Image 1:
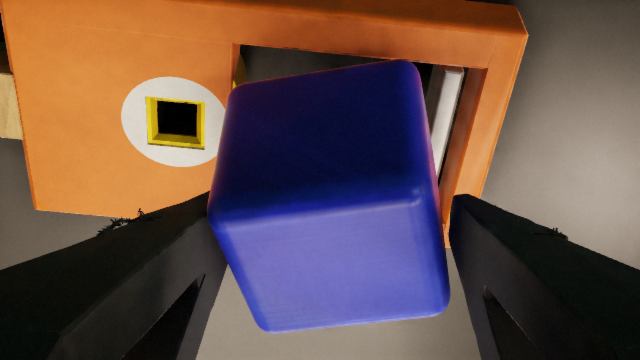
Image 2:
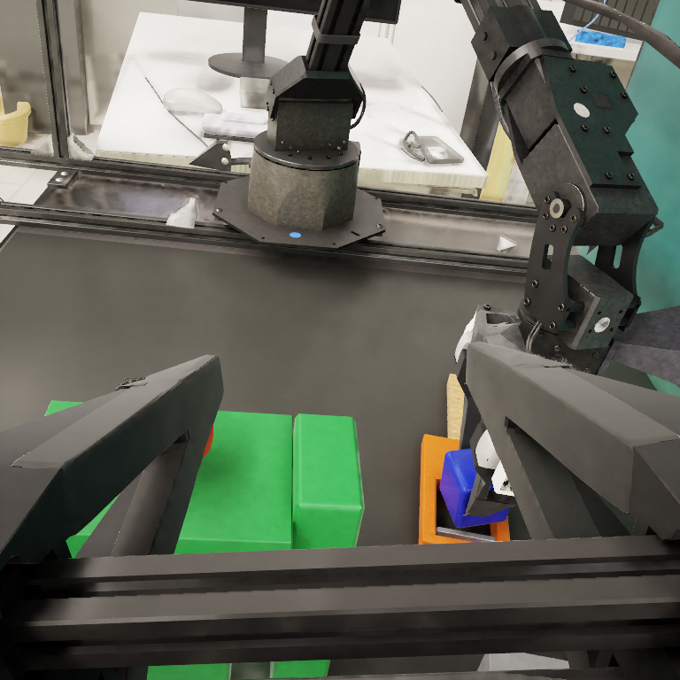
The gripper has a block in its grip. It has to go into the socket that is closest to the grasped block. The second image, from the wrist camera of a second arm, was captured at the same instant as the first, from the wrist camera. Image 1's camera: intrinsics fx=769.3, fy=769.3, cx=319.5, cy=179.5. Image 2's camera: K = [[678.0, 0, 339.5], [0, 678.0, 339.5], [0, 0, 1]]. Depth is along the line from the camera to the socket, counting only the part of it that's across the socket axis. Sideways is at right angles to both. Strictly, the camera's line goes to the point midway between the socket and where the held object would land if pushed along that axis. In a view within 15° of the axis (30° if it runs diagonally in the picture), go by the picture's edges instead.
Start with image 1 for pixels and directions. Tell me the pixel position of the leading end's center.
(337, 133)
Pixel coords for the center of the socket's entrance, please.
(347, 140)
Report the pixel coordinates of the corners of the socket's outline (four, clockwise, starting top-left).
(232, 43), (486, 69), (445, 223), (226, 202)
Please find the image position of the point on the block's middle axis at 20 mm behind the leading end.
(336, 196)
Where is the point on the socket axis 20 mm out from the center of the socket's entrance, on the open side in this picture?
(347, 194)
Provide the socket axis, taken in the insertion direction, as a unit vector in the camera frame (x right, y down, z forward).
[0.03, -0.62, 0.79]
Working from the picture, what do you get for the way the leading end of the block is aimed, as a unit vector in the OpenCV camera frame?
[0.03, -0.69, 0.72]
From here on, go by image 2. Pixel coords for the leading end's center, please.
(471, 505)
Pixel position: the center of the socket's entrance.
(465, 510)
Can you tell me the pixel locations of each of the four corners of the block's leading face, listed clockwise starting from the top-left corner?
(439, 488), (486, 482), (505, 522), (456, 529)
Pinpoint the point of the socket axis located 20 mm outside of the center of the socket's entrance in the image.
(472, 492)
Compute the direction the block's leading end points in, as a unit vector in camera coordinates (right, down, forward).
[-0.03, 0.82, 0.57]
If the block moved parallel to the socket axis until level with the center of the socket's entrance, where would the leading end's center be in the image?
(470, 508)
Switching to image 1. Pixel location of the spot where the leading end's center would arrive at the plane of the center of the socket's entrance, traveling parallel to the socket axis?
(337, 125)
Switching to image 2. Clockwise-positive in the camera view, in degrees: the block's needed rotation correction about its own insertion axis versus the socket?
18°
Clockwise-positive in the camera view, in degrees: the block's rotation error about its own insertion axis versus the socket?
-18°
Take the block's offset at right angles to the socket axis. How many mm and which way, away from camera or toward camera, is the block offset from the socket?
3.8 mm away from the camera.
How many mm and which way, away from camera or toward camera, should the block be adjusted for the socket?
3.8 mm toward the camera.
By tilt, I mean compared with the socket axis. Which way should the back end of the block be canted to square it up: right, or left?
It should be canted right.
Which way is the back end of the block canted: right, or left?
It's canted left.
